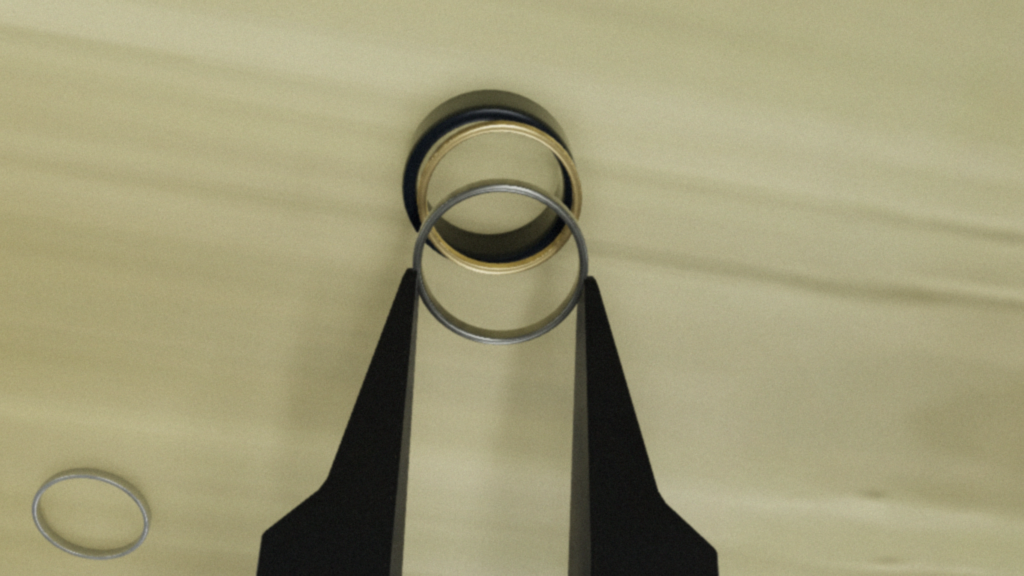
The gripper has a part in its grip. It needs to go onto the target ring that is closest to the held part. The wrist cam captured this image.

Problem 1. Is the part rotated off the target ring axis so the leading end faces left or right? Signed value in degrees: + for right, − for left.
1

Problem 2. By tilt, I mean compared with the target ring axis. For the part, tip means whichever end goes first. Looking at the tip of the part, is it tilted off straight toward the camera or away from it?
Away

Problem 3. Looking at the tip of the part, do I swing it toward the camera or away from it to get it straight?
Toward

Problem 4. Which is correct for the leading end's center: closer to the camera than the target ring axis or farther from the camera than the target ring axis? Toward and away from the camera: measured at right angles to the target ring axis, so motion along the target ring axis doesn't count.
Farther

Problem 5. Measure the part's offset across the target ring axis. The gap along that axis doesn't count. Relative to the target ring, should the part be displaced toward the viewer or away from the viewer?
Toward the viewer

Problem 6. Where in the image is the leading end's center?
(500, 260)

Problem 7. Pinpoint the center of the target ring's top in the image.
(500, 203)

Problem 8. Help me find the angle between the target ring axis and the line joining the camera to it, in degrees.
24

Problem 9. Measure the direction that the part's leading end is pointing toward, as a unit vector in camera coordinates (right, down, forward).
[-0.01, -0.42, 0.91]

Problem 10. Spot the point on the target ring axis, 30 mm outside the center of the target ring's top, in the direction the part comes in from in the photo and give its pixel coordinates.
(506, 324)

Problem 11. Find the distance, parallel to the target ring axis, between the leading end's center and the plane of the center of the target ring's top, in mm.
10.5 mm

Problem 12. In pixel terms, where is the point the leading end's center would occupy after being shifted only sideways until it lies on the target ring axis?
(502, 239)

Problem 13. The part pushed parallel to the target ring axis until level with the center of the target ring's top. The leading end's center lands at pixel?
(498, 222)
